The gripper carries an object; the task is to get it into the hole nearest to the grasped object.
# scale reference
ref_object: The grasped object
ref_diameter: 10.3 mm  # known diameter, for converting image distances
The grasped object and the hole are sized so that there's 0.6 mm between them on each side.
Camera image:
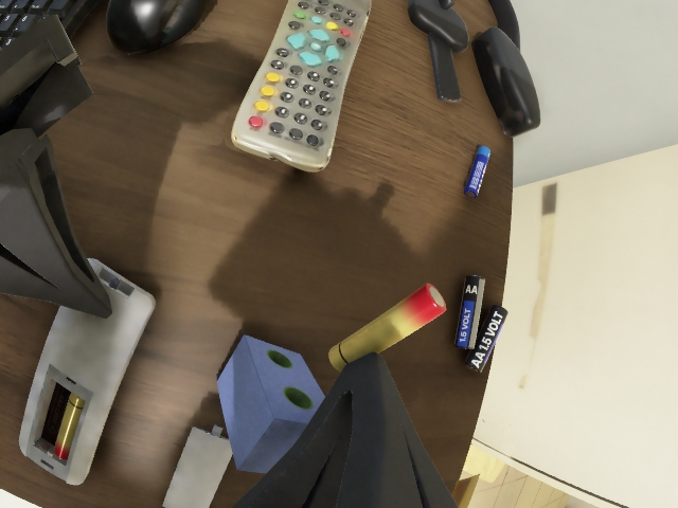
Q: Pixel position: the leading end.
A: (337, 360)
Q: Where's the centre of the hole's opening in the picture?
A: (298, 397)
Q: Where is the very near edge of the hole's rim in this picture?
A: (294, 403)
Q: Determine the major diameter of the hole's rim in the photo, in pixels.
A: 30 px
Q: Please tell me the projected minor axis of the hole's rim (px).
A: 14 px
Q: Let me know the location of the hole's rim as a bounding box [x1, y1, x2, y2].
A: [285, 388, 311, 408]
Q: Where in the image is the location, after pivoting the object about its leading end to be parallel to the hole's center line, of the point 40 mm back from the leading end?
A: (399, 268)
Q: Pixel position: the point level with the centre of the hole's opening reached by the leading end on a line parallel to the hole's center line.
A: (306, 404)
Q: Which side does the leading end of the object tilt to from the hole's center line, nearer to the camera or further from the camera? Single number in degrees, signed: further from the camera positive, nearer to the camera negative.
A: 21
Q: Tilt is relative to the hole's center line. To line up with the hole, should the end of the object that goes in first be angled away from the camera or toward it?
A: toward
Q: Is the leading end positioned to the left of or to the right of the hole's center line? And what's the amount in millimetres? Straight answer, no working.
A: Right, 4 mm
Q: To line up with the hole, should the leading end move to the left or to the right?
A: Left
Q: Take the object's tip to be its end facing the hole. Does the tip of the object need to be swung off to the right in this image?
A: Yes.
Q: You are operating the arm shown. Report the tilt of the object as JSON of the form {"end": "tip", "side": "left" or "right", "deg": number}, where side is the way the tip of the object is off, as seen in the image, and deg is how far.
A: {"end": "tip", "side": "left", "deg": 18}
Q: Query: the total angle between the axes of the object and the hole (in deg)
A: 28 degrees
